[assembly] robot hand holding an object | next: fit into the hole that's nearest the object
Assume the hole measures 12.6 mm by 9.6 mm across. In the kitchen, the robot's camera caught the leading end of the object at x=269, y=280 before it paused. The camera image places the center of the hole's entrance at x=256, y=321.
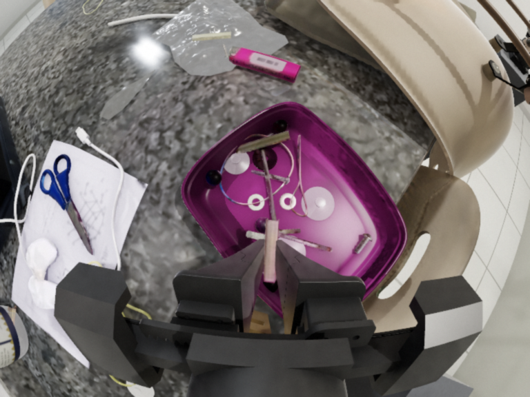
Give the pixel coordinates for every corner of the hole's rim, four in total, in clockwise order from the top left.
x=248, y=317, x=264, y=321, x=264, y=325, x=248, y=321
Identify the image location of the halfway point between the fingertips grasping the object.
x=271, y=244
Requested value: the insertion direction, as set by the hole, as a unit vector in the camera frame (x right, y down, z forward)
[-0.31, 0.93, -0.19]
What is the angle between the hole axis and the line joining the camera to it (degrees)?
73
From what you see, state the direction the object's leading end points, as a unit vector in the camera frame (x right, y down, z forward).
[-0.03, 0.98, 0.19]
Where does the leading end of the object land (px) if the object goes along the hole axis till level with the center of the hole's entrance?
x=255, y=322
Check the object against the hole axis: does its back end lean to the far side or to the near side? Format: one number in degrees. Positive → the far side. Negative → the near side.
-24
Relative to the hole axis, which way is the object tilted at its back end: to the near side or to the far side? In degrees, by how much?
24° to the near side
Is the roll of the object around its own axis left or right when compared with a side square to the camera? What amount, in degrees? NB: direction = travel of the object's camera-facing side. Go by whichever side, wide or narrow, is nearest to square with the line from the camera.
Can't tell exactly from this view: somewhere between 21° left and 20° right. A closer look or another angle would help.
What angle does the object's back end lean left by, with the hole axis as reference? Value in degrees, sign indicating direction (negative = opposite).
+13
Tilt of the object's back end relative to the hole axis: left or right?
left
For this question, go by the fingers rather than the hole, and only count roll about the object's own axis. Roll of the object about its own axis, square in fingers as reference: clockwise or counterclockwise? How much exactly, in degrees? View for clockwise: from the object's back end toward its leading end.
Can't tell exactly from this view: probably between 49° clockwise and 7° clockwise. I'd look again from closer, or from another side.
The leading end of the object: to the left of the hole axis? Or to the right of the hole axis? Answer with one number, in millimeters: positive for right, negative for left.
-0.3
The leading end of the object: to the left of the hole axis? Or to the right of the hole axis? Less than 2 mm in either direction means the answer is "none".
none
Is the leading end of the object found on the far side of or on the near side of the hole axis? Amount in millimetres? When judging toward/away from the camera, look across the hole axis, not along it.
Hard to tell from this view: probably between 7.0 mm to the near side and 4.0 mm to the far side. I'd look again from closer, or from another side.
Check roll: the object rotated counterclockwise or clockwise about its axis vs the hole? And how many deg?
Unclear from this view: probably between 21° clockwise and 21° counterclockwise. A closer look or another angle would help.
